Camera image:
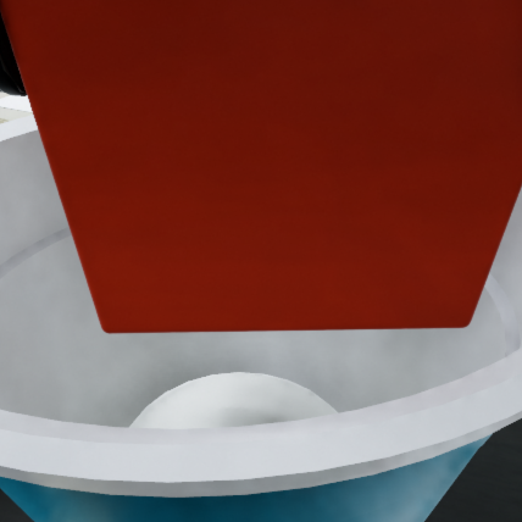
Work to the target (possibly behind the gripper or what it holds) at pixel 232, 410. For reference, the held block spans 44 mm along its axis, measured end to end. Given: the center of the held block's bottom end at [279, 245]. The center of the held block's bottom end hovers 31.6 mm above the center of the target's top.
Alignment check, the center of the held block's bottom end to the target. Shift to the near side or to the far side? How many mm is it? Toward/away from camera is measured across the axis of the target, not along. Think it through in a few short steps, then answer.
Lower end at [279, 245], target at [232, 410]
Gap along the axis ≈ 31.6 mm
Pushed straight on, it lands at [277, 405]
Its miss has a component of 2.9 px to the far side
Scale that way ≈ 3.43 px/mm
Offset = 2.9 / 3.43 = 0.8 mm
So: near side, 0.8 mm

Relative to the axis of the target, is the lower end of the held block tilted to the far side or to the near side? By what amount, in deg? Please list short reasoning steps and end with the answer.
Lower end at [279, 245]
20 mm back along its center line: [282, 73]
If it were straight, that would be at [282, 73]
The difference has a component of 0.8 px to the near side
At about 2.01 px/mm, that's 0.8 / 2.01 = 0.4 mm
Its back end leans asin(0.4 / 20) = 1° that way, so its lower end points to the far side
So: far side, 1 degree

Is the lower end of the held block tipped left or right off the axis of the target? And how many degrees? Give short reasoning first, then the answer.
Lower end at [279, 245]
20 mm back along its center line: [282, 73]
If it were straight, that would be at [282, 73]
The difference has a component of 0.3 px left
At about 8.65 px/mm, that's 0.3 / 8.65 = 0.0 mm
Its back end leans asin(0.0 / 20) = 0° that way
So: 0 degrees

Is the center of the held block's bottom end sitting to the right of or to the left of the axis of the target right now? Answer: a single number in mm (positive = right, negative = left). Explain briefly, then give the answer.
Lower end at [279, 245], target at [232, 410]
Gap along the axis ≈ 31.6 mm
Pushed straight on, it lands at [277, 405]
Its miss has a component of 44.6 px right
Scale that way ≈ 5.05 px/mm
Offset = 44.6 / 5.05 = 8.8 mm
So: 8.8
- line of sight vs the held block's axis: 64 degrees
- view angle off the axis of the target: 47 degrees
